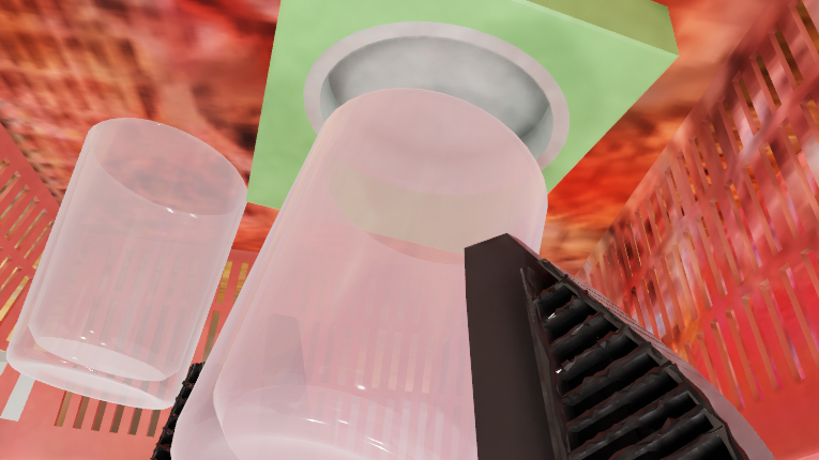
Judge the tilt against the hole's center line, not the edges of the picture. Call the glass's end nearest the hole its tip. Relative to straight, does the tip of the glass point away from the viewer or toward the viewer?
away

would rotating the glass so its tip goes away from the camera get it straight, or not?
no

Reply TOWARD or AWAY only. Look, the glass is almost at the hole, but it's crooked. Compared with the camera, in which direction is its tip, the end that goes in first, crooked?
AWAY

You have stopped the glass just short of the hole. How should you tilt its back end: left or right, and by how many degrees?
Right, 8.4°

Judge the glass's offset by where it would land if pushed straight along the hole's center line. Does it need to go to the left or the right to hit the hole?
right
